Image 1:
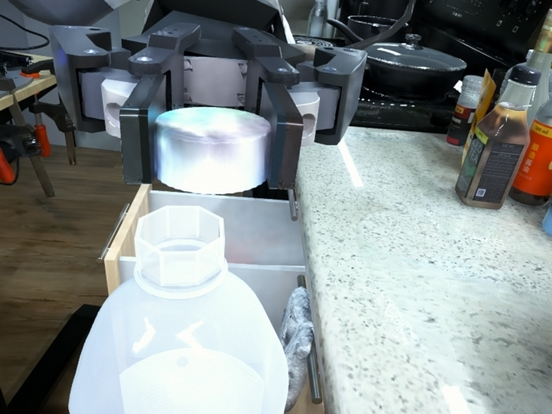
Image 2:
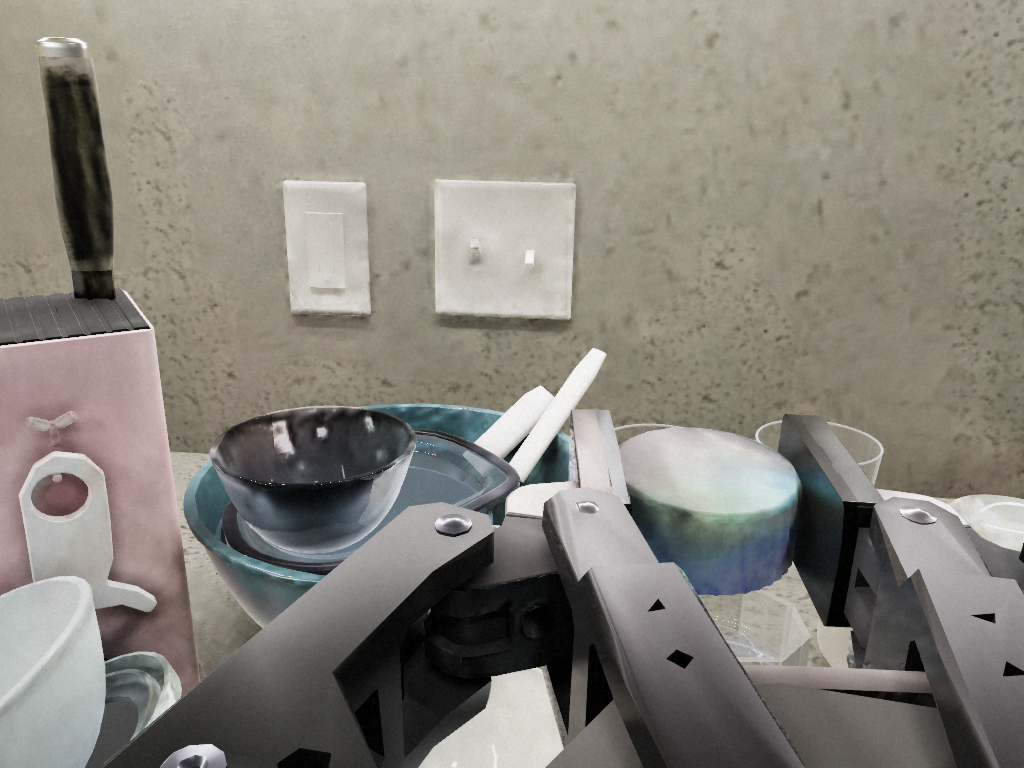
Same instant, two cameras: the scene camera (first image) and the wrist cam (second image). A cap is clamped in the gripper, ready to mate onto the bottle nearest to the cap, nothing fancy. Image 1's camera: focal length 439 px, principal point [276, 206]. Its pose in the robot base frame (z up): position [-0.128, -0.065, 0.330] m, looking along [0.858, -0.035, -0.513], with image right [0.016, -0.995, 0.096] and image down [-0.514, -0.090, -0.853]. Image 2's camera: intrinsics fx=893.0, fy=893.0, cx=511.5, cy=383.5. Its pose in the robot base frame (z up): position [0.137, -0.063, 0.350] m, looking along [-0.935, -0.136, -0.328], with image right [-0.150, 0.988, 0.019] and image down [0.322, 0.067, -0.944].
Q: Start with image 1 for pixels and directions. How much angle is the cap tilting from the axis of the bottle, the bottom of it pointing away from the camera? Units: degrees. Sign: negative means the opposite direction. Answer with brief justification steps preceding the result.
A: Bottom at [212, 170]
10 mm back along its center line: [213, 138]
If it were straight, that would be at [213, 139]
The difference has a component of 1.0 px farther from the camera
At about 1.37 px/mm, that's 1.0 / 1.37 = 0.7 mm
Its rear end leans asin(0.7 / 10) = 4° that way, so its bottom points closer to the camera
Final answer: -4

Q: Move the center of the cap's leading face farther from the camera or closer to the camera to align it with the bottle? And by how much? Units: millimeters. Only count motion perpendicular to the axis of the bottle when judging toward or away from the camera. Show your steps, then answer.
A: Image 1: bottom at [212, 170], bottle at [181, 228]
Image 2: bottom at [696, 540], bottle at [733, 618]
Let g be the gap along the axis, d the offset away from image 1's camera, and s the offset to the right in image 1
s ≈ 9.4 mm
In image 1 it looks 16.9 mm out along the axis: 0.83 g + 0.56 d - 0.02 s = 16.9
In image 2 it looks 12.6 mm out along the axis: 0.84 g - 0.51 d - 0.16 s = 12.6
Solving: g = 18.6 mm, d = 3.0 mm
Final answer: Closer, 3.0 mm

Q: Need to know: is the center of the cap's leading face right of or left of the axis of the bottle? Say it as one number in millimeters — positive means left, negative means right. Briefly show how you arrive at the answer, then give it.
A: Bottom at [212, 170], bottle at [181, 228]
Gap along the axis ≈ 18.6 mm
Pushed straight on, it lands at [211, 222]
Its miss has a component of 30.2 px right
Scale that way ≈ 3.22 px/mm
Offset = 30.2 / 3.22 = 9.4 mm
Final answer: -9.4

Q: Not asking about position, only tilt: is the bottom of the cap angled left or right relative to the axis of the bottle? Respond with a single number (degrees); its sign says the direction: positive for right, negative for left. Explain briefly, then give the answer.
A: Bottom at [212, 170]
10 mm back along its center line: [213, 138]
If it were straight, that would be at [213, 139]
The difference has a component of 0.2 px left
At about 3.52 px/mm, that's 0.2 / 3.52 = 0.1 mm
Its rear end leans asin(0.1 / 10) = 1° that way, so its bottom points right
Final answer: 1
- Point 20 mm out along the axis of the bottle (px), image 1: [179, 170]
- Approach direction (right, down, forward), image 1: [-0.10, 0.85, 0.51]
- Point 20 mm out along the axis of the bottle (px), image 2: [744, 525]
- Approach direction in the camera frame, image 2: [-0.02, 0.94, 0.33]
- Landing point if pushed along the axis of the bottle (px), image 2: [688, 627]

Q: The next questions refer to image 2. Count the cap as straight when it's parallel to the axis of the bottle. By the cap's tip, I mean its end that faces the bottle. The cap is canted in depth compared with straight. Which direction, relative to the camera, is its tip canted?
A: Away from the camera
